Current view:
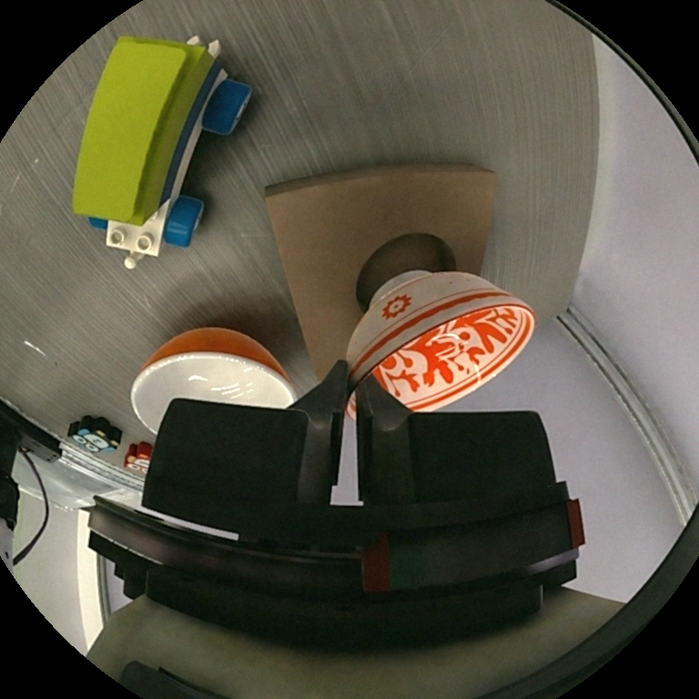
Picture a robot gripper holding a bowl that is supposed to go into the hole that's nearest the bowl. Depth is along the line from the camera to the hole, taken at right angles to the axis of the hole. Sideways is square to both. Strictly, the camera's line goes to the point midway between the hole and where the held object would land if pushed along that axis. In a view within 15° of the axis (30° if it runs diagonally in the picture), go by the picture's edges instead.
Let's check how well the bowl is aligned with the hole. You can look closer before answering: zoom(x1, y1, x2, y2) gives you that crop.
zoom(260, 150, 520, 410)
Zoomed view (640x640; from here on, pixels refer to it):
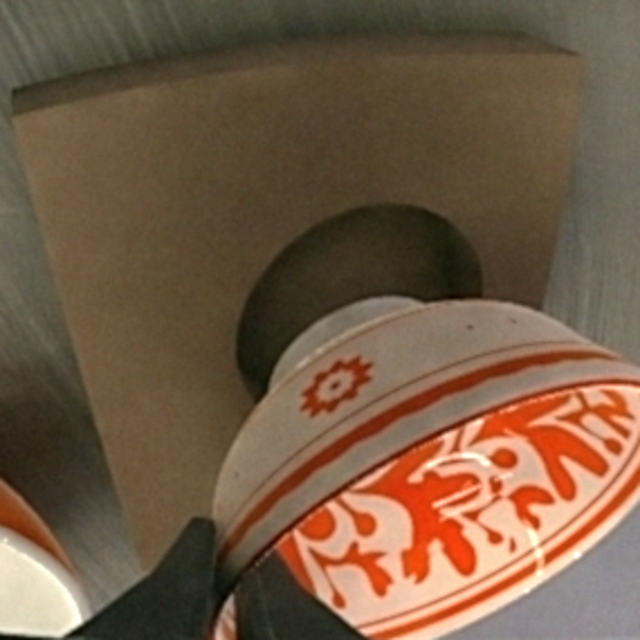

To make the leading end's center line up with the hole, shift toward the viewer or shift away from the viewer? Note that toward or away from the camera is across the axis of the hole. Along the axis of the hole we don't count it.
toward

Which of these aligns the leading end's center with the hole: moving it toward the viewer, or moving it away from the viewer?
toward

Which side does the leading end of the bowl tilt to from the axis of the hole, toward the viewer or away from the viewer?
toward

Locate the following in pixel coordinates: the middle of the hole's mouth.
(367, 328)

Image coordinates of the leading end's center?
(358, 369)

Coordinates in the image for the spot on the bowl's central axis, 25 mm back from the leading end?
(398, 442)

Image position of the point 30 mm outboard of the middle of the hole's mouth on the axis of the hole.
(420, 399)

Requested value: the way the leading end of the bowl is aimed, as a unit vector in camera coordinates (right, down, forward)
[-0.29, -0.80, 0.52]

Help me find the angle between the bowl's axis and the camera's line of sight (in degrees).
54

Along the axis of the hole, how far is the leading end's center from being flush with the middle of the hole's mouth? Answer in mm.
5.5 mm

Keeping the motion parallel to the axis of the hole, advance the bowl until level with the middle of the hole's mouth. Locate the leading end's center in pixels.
(349, 357)

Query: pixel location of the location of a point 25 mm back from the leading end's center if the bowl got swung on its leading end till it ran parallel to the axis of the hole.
(400, 430)

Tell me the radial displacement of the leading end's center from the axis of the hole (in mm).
9.4
